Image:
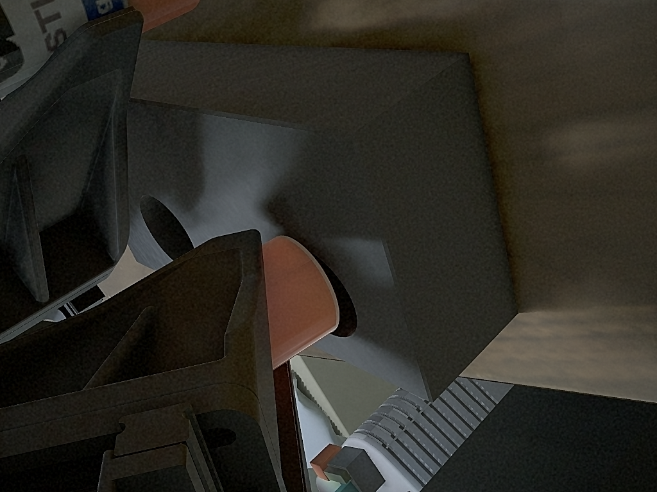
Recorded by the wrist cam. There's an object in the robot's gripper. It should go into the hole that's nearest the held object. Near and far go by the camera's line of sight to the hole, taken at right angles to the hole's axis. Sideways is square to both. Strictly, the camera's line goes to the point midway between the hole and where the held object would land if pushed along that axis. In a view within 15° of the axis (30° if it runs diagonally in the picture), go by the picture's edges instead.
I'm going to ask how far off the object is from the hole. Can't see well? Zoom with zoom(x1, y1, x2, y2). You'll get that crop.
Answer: zoom(210, 180, 410, 380)
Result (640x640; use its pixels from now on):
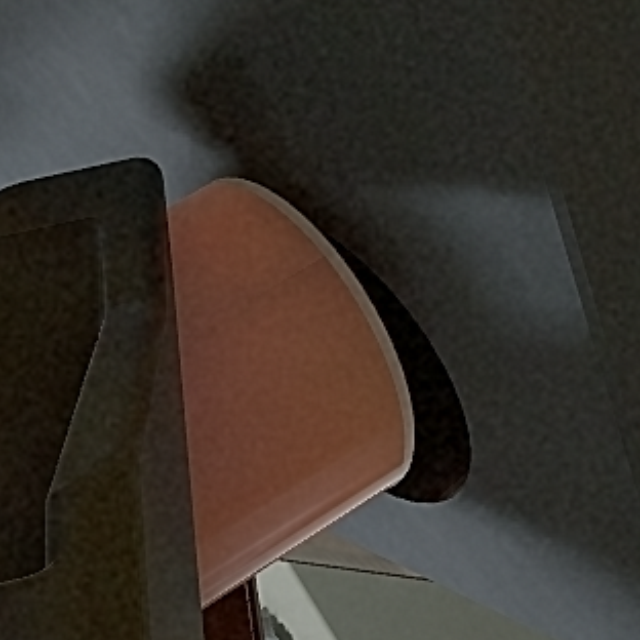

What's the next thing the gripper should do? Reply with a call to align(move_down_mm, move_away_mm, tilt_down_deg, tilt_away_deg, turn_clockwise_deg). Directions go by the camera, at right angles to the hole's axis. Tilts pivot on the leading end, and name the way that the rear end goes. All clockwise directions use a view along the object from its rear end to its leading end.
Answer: align(3.1, 1.7, 7, -1, 0)

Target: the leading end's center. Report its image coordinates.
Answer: [300, 334]

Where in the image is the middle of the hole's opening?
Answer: [336, 357]

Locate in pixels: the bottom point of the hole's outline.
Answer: [450, 498]

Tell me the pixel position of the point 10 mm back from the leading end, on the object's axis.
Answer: [197, 397]

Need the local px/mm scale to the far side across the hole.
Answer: 5.6

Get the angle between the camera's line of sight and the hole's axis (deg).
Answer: 64°

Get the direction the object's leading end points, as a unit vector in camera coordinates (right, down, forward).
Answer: [0.76, -0.45, 0.47]

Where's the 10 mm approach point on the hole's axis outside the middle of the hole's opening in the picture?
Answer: [245, 432]

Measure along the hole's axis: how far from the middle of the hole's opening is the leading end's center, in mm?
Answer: 1.9 mm

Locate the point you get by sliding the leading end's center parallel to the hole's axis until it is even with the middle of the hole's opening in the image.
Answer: [318, 320]
